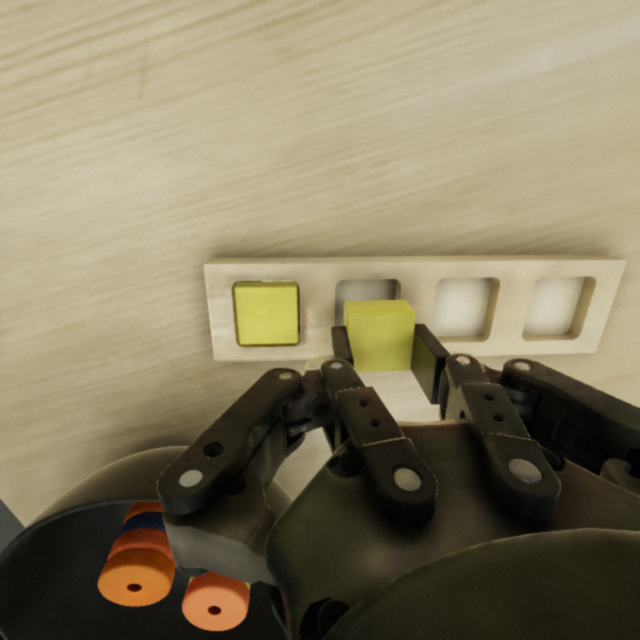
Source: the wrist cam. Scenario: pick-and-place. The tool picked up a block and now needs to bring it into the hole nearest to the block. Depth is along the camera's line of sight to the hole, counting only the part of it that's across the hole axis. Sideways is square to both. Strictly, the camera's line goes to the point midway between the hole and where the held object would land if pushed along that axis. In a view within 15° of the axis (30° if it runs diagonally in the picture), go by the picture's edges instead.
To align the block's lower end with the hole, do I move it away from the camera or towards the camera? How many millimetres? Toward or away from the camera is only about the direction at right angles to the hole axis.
towards, 5.5 mm

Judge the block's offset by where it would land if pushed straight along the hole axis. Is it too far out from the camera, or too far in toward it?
Too far out from the camera, 5.5 mm.

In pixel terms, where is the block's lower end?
(373, 328)

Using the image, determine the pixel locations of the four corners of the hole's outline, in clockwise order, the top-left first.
(335, 279), (402, 278), (396, 344), (334, 345)

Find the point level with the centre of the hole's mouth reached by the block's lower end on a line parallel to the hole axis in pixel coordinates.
(370, 322)

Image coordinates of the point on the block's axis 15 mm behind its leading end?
(379, 341)

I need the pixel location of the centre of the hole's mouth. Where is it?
(366, 313)

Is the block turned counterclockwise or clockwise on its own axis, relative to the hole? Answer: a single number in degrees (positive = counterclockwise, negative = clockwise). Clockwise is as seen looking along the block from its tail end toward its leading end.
1

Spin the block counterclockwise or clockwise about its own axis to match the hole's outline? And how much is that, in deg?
clockwise, 1 degree

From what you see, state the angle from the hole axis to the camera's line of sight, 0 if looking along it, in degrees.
24 degrees

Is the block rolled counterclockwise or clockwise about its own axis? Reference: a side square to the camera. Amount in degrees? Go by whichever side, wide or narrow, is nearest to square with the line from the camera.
clockwise, 23 degrees

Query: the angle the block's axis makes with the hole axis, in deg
2 degrees
